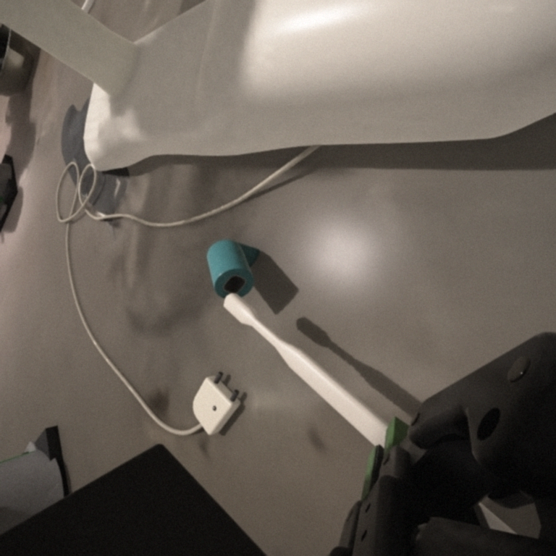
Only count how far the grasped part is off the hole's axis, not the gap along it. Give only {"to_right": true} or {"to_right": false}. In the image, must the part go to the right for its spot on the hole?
{"to_right": true}
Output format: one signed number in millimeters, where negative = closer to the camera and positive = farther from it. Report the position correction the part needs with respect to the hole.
3
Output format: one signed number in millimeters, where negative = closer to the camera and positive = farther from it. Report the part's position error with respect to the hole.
-3
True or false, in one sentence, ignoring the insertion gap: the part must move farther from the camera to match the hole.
True, it must move farther from the camera.
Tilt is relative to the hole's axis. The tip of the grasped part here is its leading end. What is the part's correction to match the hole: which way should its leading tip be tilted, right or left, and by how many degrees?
Right, 24 degrees
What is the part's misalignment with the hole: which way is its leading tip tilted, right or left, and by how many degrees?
Left, 24 degrees
